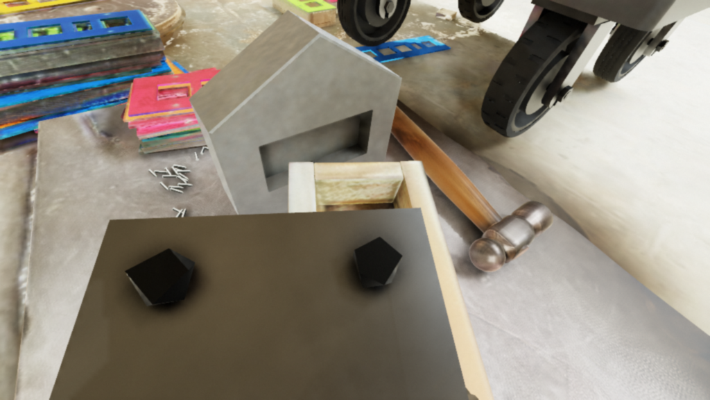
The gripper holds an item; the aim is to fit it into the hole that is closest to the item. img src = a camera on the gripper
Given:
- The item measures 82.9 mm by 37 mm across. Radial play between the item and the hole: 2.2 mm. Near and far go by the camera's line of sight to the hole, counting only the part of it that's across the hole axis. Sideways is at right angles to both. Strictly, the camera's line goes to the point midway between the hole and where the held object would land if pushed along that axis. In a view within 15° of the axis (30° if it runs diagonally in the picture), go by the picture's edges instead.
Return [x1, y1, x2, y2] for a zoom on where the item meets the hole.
[190, 40, 430, 280]
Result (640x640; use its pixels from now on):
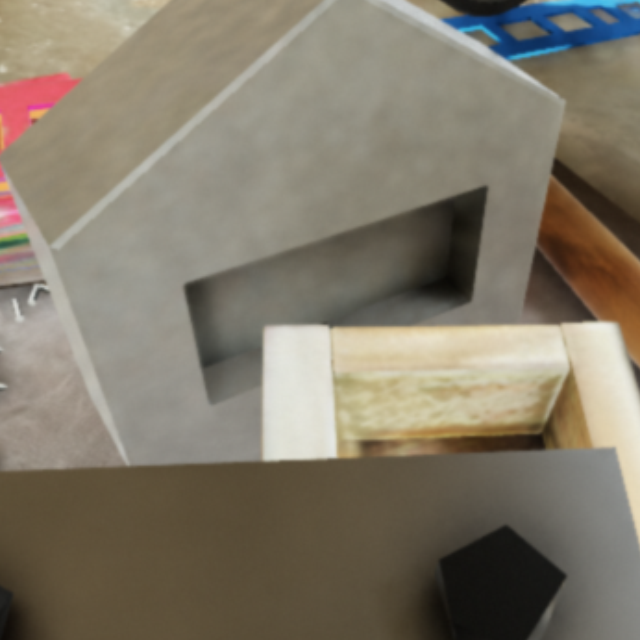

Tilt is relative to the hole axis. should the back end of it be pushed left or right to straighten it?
right

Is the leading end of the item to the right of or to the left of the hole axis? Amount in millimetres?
3.7 mm right

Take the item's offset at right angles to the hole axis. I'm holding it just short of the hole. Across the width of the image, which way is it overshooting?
To the right.

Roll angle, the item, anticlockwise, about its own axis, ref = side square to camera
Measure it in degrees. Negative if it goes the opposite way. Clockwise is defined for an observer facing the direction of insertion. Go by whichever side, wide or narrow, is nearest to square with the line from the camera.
-12

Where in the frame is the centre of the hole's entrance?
(350, 294)

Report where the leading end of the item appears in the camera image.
(438, 370)

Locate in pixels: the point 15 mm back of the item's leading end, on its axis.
(445, 421)

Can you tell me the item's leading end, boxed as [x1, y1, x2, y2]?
[262, 320, 619, 415]

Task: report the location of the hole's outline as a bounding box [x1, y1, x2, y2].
[182, 184, 488, 406]

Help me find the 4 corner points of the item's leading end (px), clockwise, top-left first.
(262, 323), (619, 320), (577, 407), (272, 415)

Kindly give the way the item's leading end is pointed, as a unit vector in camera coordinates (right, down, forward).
[-0.12, -0.85, 0.52]

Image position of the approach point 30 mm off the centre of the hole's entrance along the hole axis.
(411, 362)

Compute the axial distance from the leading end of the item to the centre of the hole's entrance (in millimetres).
36.4

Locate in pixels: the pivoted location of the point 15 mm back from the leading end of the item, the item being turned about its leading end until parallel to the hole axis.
(473, 409)

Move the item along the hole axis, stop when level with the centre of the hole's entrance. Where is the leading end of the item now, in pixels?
(362, 287)

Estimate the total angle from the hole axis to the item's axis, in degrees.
28
